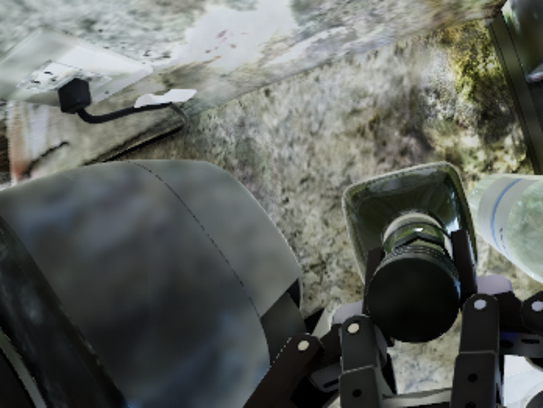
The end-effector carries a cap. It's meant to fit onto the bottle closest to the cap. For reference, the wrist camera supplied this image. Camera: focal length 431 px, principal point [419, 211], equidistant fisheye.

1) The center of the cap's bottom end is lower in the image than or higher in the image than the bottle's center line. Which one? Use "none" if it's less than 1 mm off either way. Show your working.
Leading end at [417, 284], bottle at [421, 269]
Gap along the axis ≈ 5.1 mm
Pushed straight on, it lands at [416, 281]
Its miss has a component of 11.3 px toward the bottom of the picture
Scale that way ≈ 2.58 px/mm
Offset = 11.3 / 2.58 = 4.4 mm
Final answer: lower

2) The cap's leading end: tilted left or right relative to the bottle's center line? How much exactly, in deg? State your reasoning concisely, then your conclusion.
Leading end at [417, 284]
10 mm back along its center line: [414, 295]
If it were straight, that would be at [418, 292]
The difference has a component of 4.2 px left
At about 2.91 px/mm, that's 4.2 / 2.91 = 1.4 mm
Its rear end leans asin(1.4 / 10) = 8° that way, so its leading end points right
Final answer: 8 deg right

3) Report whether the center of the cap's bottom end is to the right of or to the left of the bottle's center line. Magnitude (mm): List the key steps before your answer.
Leading end at [417, 284], bottle at [421, 269]
Gap along the axis ≈ 5.1 mm
Pushed straight on, it lands at [416, 281]
Its miss has a component of 4.7 px left
Scale that way ≈ 2.66 px/mm
Offset = 4.7 / 2.66 = 1.8 mm
Final answer: 1.8 mm left

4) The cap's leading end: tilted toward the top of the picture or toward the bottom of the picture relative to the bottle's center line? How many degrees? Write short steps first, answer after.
Leading end at [417, 284]
10 mm back along its center line: [414, 295]
If it were straight, that would be at [418, 292]
The difference has a component of 2.9 px toward the bottom of the picture
At about 2.78 px/mm, that's 2.9 / 2.78 = 1.0 mm
Its rear end leans asin(1.0 / 10) = 6° that way, so its leading end points toward the top of the picture
Final answer: 6 deg up
